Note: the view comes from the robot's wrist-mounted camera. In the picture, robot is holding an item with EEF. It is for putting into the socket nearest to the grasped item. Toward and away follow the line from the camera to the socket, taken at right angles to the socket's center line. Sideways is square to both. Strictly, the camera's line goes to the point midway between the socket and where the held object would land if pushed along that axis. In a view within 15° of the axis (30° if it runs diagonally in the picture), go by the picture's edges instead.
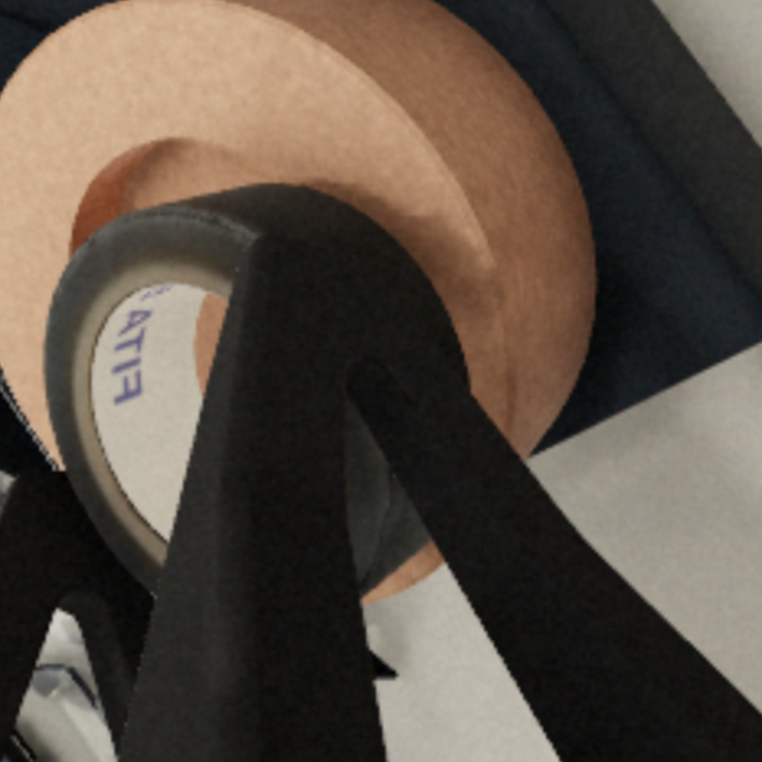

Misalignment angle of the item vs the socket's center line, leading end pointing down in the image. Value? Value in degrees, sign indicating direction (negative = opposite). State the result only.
8
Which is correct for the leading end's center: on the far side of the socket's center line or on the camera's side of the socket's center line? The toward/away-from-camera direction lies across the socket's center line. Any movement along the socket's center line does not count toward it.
Camera's side
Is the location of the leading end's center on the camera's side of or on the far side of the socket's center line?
Camera's side
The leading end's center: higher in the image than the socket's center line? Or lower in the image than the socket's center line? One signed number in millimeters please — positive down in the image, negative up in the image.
13.6
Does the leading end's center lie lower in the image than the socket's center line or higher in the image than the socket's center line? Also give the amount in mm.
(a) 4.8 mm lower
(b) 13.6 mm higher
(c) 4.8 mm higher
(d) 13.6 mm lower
d
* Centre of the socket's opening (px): (205, 322)
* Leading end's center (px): (289, 390)
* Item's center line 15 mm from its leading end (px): (209, 434)
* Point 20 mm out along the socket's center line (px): (110, 384)
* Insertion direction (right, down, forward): [0.49, -0.28, 0.82]
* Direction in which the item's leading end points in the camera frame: [0.57, -0.17, 0.81]
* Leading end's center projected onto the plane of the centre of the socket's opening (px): (332, 355)
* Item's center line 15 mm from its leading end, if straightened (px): (219, 449)
